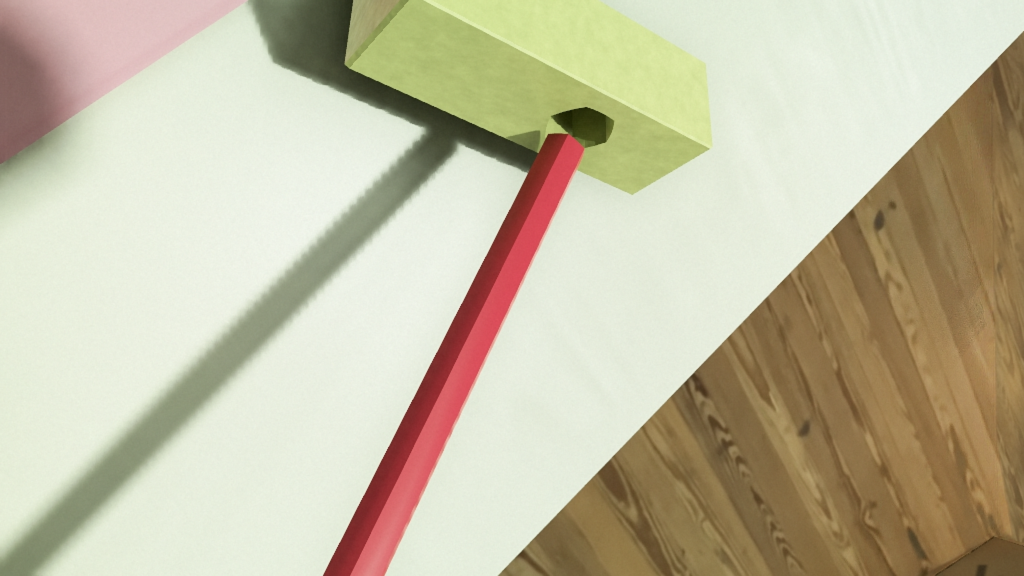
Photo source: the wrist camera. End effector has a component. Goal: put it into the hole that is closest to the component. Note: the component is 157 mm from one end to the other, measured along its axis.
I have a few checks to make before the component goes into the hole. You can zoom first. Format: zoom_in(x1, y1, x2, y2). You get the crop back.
zoom_in(490, 40, 730, 280)
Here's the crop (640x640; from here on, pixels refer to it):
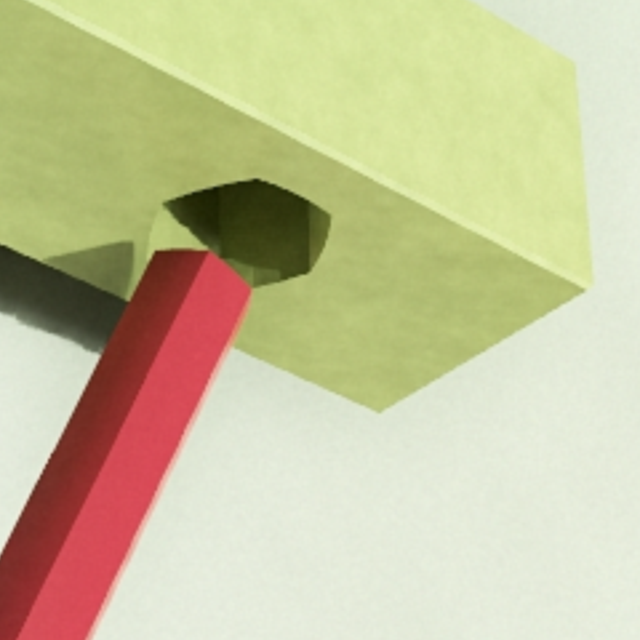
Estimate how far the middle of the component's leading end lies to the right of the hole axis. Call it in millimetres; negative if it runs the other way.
-2.9
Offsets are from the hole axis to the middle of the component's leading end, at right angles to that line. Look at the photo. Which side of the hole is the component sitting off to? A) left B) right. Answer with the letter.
A
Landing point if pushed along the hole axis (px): (198, 252)
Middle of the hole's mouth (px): (238, 238)
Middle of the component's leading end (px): (198, 288)
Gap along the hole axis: 3.1 mm
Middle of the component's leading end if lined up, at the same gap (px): (238, 274)
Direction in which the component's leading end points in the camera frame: [0.38, -0.79, 0.49]
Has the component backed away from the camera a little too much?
Yes
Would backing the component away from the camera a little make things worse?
Yes
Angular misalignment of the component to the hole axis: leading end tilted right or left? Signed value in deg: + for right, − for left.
20
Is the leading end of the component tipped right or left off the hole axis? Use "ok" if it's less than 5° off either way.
Right
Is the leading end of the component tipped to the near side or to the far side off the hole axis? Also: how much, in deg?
Far side, 8°
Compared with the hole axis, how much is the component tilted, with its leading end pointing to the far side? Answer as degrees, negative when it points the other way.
8
